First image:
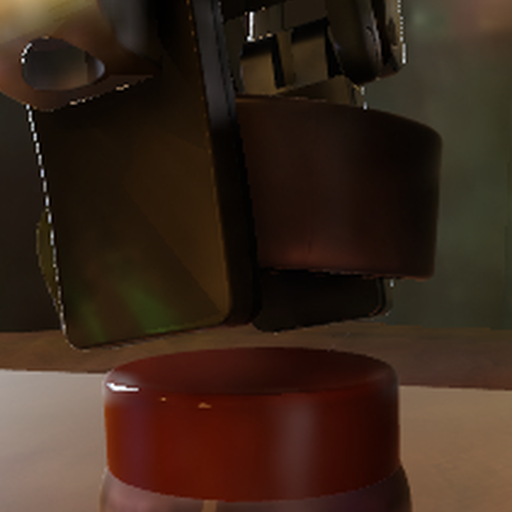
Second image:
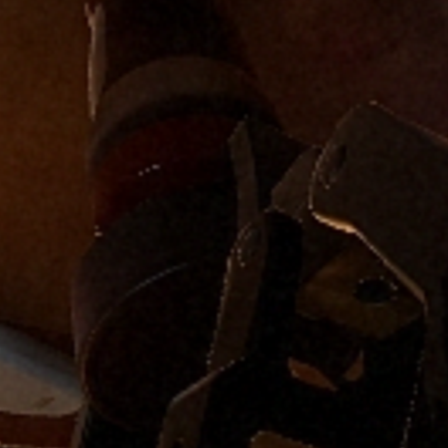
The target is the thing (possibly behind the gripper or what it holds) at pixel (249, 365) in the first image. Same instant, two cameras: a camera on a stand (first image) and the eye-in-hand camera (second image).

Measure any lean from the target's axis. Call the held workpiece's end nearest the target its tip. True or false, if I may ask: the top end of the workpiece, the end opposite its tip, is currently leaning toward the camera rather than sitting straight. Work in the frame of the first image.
False

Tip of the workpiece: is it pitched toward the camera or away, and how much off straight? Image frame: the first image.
Toward, 5°

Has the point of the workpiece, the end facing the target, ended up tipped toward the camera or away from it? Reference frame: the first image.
Toward the camera

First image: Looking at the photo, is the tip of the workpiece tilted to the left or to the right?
To the left.

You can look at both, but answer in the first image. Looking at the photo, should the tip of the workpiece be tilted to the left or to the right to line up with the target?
To the right.
